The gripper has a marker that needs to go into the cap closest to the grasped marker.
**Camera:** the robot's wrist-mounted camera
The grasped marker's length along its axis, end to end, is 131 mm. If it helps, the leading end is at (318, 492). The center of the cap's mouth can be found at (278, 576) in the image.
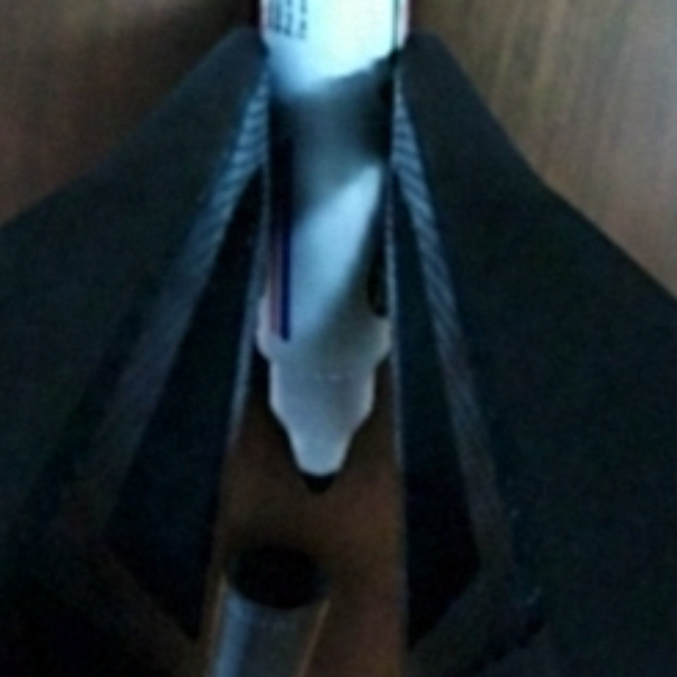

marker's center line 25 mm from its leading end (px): (323, 357)
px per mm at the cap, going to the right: 7.2
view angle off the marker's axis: 45°
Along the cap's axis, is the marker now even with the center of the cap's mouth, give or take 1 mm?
no
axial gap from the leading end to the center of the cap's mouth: 15.6 mm
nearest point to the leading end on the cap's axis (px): (297, 502)
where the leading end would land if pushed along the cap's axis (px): (299, 565)
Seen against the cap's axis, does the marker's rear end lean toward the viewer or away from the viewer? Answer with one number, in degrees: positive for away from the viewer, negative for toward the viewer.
-7
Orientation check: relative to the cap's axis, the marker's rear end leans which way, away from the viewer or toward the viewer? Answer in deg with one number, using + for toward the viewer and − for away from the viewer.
7
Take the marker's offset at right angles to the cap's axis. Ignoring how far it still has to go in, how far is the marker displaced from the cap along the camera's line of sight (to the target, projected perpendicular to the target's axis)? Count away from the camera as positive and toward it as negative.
+3.3 mm
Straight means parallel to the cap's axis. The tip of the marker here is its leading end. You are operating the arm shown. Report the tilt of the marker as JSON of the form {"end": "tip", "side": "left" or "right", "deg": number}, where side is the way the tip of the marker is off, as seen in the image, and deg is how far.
{"end": "tip", "side": "right", "deg": 8}
